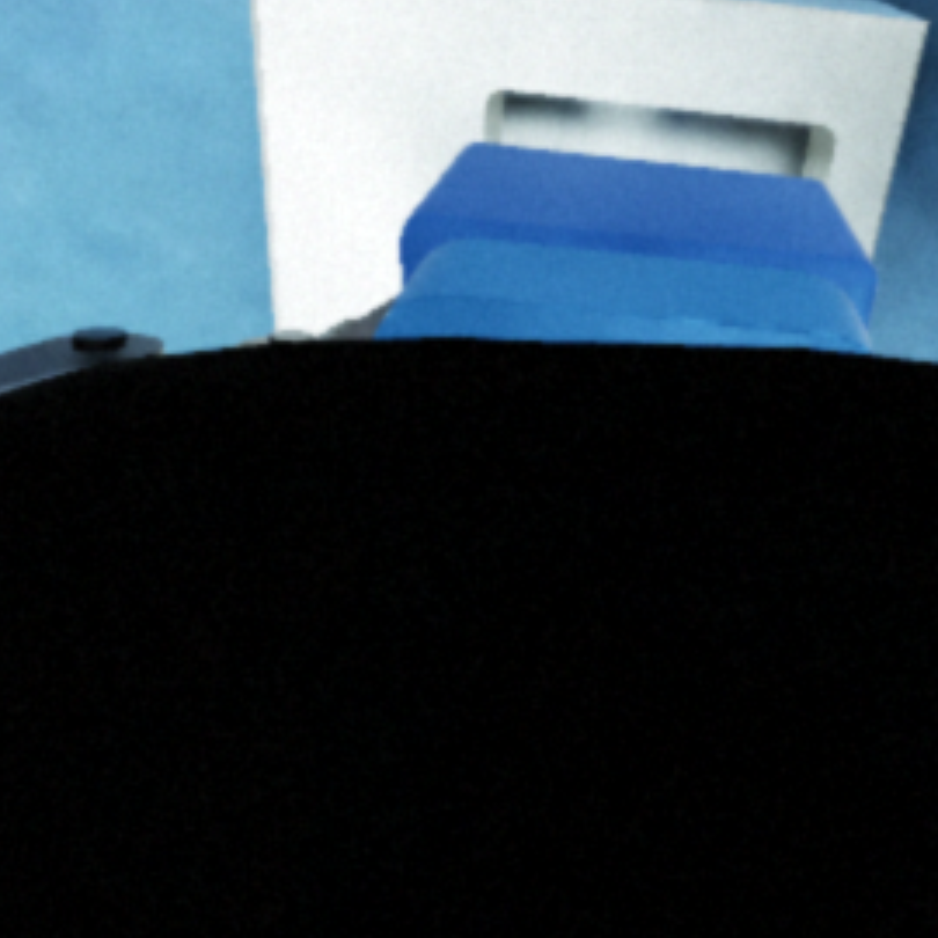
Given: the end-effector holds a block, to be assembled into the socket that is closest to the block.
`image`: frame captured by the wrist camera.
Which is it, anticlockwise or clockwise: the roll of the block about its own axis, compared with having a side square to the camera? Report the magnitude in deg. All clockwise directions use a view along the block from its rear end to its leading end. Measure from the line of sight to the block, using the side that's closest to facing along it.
clockwise, 2°
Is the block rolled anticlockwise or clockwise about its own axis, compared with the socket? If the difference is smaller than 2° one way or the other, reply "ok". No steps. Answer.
ok
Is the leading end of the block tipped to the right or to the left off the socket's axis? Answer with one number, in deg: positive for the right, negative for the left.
1
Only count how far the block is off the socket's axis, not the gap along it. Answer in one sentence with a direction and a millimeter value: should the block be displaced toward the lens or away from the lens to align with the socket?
It should be displaced 4.8 mm toward the lens.
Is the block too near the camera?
No
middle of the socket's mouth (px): (645, 269)
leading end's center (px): (629, 324)
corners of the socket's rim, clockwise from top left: (485, 87), (839, 126), (779, 420), (475, 394)
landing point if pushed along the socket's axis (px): (630, 290)
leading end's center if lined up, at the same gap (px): (645, 302)
